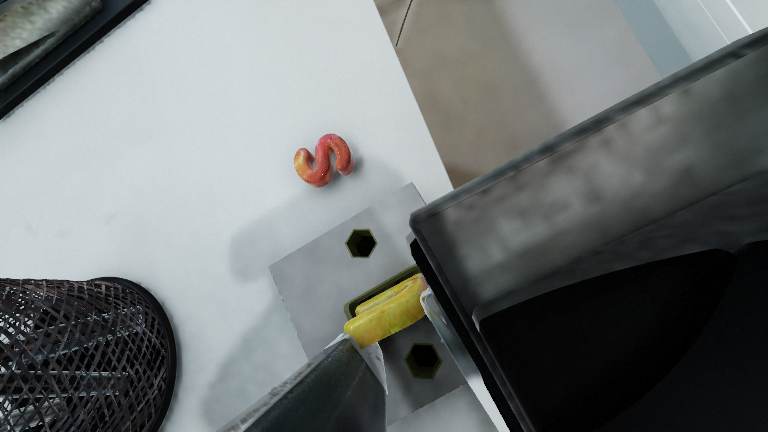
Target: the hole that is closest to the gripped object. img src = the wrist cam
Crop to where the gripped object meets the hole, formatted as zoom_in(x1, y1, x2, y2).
zoom_in(290, 230, 460, 400)
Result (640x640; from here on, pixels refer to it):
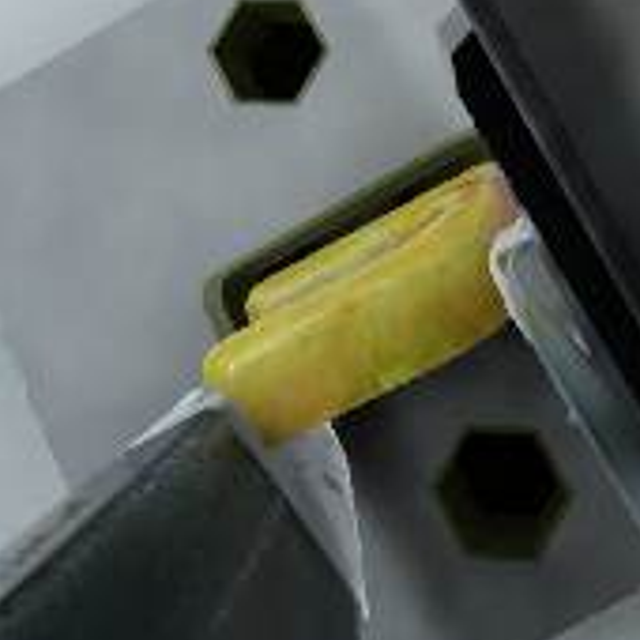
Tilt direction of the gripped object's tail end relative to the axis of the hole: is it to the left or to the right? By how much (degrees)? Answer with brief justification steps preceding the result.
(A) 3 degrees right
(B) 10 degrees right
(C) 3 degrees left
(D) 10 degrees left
Leading end at (393, 256)
20 mm back along its center line: (363, 334)
If it were straight, that would be at (349, 266)
The difference has a component of 12.8 px to the right
At about 14.74 px/mm, that's 12.8 / 14.74 = 0.9 mm
Its tail end leans asin(0.9 / 20) = 3° that way, so its leading end points to the left
Final answer: A
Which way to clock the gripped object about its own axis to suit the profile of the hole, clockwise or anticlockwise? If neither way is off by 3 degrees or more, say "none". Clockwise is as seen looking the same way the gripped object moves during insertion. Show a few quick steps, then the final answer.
Across its leading end, its midline runs from (373, 218) to (414, 294)
Matched to the hole, that would run from (372, 219) to (415, 293)
So it's rolled about 1° clockwise
Final answer: none
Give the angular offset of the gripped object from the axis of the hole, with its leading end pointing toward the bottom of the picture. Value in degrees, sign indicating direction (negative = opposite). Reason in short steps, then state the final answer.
Leading end at (393, 256)
20 mm back along its center line: (363, 334)
If it were straight, that would be at (349, 266)
The difference has a component of 67.5 px toward the bottom of the picture
At about 15.56 px/mm, that's 67.5 / 15.56 = 4.3 mm
Its tail end leans asin(4.3 / 20) = 12° that way, so its leading end points toward the top of the picture
Final answer: -12
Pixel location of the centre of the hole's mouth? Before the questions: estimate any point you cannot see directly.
(377, 259)
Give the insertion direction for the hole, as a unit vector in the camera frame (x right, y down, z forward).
[0.18, 0.21, 0.96]
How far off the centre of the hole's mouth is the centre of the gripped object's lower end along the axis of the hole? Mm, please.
Can't tell exactly from nearly end-on: about 0 to 6 mm. A look from the side would settle it.
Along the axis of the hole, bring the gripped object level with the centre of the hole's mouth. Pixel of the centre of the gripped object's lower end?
(396, 255)
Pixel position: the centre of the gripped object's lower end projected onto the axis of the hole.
(375, 259)
